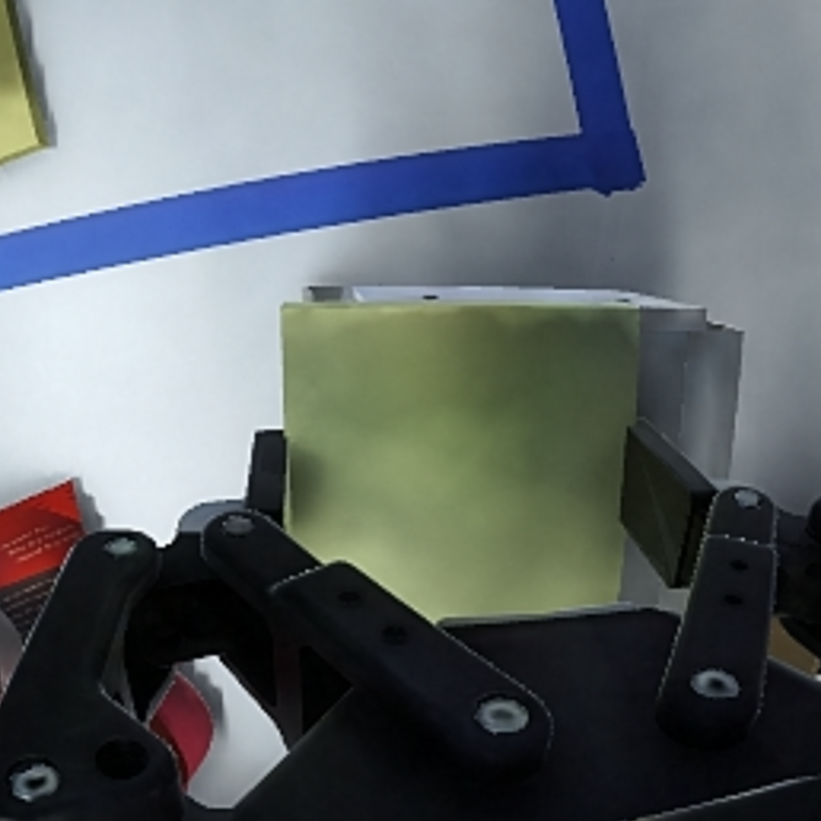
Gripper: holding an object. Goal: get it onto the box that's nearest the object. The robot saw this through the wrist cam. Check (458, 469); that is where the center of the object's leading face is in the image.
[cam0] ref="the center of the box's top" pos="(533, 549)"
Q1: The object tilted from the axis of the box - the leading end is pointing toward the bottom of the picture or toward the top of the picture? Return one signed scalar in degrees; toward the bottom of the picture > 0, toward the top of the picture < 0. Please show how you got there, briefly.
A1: Leading end at (458, 469)
10 mm back along its center line: (467, 483)
If it were straight, that would be at (468, 483)
The difference has a component of 0.1 px toward the top of the picture
At about 4.45 px/mm, that's 0.1 / 4.45 = 0.0 mm
Its tail end leans asin(0.0 / 10) = 0° that way
Answer: 0

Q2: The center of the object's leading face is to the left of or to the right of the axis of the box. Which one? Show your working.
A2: Leading end at (458, 469), box at (533, 549)
Gap along the axis ≈ 4.5 mm
Pushed straight on, it lands at (455, 463)
Its miss has a component of 84.2 px to the left
Scale that way ≈ 4.07 px/mm
Offset = 84.2 / 4.07 = 20.7 mm
Answer: left

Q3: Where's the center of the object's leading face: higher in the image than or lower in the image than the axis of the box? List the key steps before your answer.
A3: Leading end at (458, 469), box at (533, 549)
Gap along the axis ≈ 4.5 mm
Pushed straight on, it lands at (455, 463)
Its miss has a component of 89.6 px toward the top of the picture
Scale that way ≈ 3.95 px/mm
Offset = 89.6 / 3.95 = 22.7 mm
Answer: higher

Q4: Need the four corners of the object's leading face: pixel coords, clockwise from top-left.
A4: (283, 301), (627, 301), (602, 607), (290, 623)

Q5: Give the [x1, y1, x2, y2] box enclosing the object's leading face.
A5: [283, 301, 627, 623]

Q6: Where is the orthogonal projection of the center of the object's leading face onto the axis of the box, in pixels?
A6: (538, 557)
